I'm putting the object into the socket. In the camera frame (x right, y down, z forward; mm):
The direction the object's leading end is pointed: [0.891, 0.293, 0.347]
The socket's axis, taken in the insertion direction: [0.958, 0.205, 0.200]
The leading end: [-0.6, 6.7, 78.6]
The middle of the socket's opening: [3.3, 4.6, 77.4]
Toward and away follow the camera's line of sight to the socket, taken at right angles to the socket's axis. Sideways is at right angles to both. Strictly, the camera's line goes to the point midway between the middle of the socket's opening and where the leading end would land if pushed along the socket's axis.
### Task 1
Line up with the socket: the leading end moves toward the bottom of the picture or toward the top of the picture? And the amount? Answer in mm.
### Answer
2.7 mm up
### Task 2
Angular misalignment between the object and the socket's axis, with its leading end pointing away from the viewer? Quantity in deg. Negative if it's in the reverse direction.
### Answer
9
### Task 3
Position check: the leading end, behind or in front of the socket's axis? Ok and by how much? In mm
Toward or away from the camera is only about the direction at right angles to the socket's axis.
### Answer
2.1 mm behind
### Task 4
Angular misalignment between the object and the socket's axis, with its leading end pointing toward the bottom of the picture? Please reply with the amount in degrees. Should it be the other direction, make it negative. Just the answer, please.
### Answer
5
